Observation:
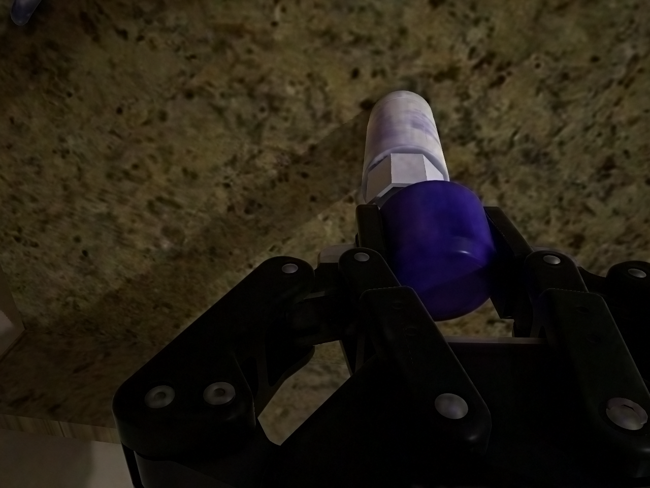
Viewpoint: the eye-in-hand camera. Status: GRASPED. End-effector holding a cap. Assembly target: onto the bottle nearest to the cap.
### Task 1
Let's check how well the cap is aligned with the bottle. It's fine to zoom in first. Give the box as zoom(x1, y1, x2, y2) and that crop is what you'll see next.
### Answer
zoom(340, 100, 560, 320)
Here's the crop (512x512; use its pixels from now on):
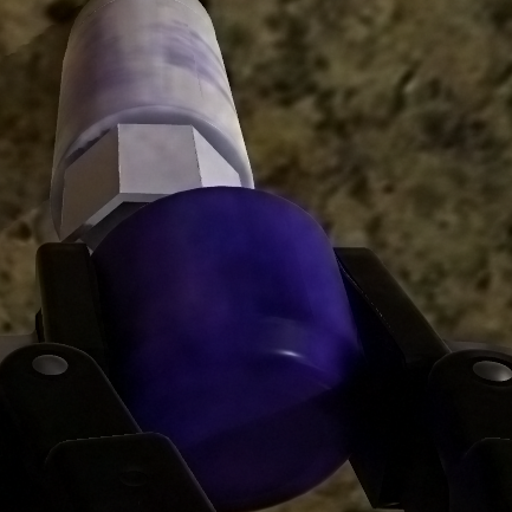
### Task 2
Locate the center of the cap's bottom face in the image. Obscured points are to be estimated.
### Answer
(204, 280)
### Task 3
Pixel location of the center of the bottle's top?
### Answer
(155, 281)
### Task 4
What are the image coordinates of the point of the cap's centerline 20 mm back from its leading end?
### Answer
(225, 381)
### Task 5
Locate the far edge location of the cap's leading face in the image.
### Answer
(211, 364)
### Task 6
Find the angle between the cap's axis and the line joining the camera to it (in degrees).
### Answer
43
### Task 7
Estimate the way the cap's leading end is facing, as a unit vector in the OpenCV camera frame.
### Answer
[0.01, -0.71, 0.71]
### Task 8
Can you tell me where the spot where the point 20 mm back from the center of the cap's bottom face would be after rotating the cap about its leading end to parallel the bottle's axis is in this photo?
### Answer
(215, 354)
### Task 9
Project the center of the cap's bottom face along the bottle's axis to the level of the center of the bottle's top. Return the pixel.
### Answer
(201, 258)
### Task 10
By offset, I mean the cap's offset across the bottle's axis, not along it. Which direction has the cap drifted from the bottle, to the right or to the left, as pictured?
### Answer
It has drifted to the right.
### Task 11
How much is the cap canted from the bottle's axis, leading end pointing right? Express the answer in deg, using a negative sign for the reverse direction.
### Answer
-3
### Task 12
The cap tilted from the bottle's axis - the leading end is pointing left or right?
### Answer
left
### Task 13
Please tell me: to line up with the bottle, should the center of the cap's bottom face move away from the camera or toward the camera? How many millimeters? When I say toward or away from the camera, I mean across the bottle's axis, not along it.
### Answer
3.1 mm away
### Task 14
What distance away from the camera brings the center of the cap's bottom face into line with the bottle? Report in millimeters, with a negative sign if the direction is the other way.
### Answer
+3.1
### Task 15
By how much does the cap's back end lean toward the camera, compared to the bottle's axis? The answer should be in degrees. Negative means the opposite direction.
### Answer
-14
